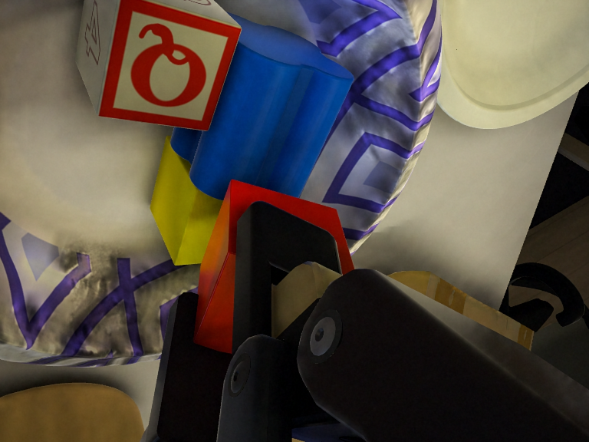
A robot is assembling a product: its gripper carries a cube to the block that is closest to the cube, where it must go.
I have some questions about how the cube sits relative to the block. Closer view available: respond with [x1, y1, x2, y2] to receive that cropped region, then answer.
[60, 10, 380, 330]
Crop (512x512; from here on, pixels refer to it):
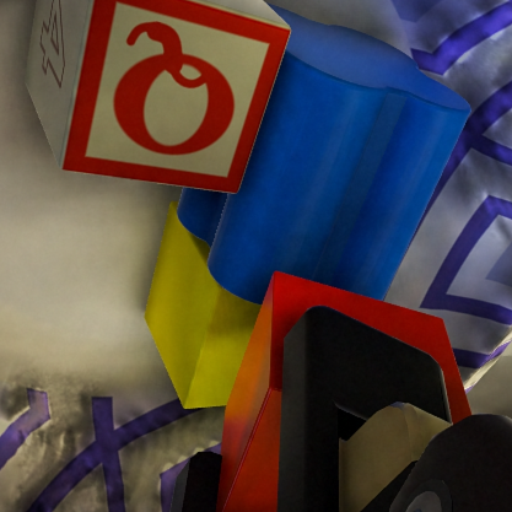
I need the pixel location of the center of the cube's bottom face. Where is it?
[331, 364]
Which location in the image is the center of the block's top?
[272, 349]
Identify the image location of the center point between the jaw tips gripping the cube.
[306, 416]
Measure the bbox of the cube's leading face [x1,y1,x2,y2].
[224, 269, 443, 443]
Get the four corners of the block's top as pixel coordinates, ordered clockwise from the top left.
[218, 285], [361, 287], [315, 399], [182, 411]
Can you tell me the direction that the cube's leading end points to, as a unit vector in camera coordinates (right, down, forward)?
[-0.09, -0.57, 0.82]
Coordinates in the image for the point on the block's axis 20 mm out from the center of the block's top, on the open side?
[316, 422]
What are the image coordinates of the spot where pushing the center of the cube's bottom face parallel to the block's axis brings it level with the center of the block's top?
[290, 302]
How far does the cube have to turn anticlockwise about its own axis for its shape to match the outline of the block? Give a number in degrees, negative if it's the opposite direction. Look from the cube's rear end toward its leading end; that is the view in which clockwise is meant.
2
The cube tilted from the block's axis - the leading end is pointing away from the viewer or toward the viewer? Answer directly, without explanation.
away
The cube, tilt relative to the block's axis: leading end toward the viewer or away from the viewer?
away
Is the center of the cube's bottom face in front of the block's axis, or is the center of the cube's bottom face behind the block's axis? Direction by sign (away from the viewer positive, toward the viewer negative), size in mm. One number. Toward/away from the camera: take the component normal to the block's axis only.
-8.1
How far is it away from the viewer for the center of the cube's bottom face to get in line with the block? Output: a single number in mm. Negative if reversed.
8.1
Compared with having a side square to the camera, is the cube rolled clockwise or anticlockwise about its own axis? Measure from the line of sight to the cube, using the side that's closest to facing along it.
clockwise
